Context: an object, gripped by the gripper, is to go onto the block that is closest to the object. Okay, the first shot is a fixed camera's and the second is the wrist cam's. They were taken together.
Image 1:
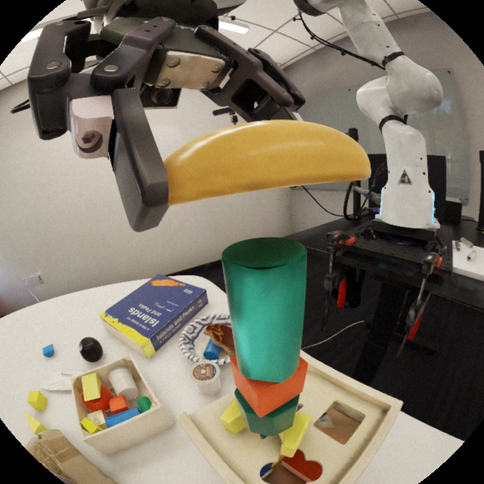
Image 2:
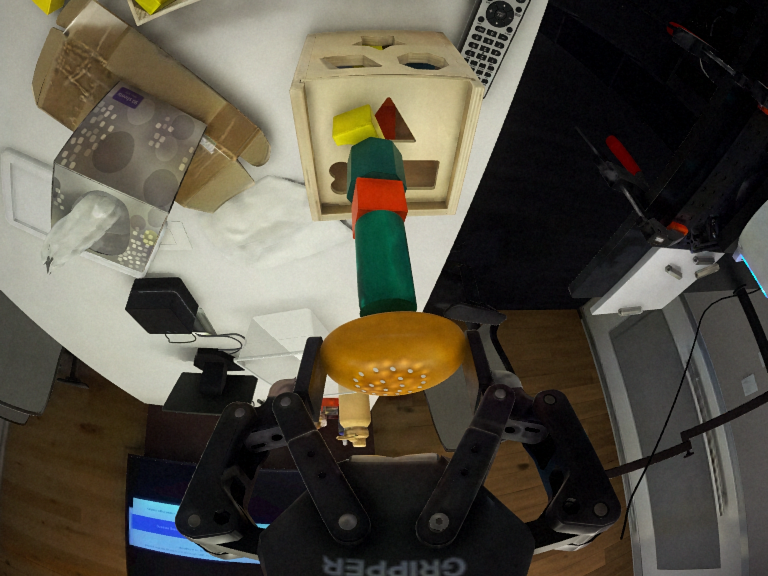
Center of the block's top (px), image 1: (264, 248)
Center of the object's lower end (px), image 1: (260, 190)
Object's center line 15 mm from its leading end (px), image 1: (253, 147)
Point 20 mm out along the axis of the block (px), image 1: (260, 191)
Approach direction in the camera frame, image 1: [0.09, 0.95, 0.29]
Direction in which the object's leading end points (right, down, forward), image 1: [0.15, 0.96, 0.23]
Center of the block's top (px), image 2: (388, 313)
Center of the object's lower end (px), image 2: (392, 348)
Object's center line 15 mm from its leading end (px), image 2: (395, 376)
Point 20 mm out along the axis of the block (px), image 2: (392, 348)
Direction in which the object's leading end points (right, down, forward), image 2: [-0.07, -0.80, 0.60]
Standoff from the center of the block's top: 20 mm
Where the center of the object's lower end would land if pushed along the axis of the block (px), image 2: (389, 313)
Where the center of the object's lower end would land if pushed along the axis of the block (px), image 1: (264, 247)

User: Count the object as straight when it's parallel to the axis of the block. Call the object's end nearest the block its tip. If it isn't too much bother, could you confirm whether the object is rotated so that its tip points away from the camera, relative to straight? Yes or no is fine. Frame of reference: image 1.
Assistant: No

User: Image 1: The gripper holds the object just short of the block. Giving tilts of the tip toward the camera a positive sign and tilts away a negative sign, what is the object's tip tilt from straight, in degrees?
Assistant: +3.1°

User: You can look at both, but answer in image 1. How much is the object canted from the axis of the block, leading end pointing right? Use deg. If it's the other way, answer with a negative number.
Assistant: 3.9

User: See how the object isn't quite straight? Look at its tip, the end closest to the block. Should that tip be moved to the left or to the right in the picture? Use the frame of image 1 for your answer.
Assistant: Left
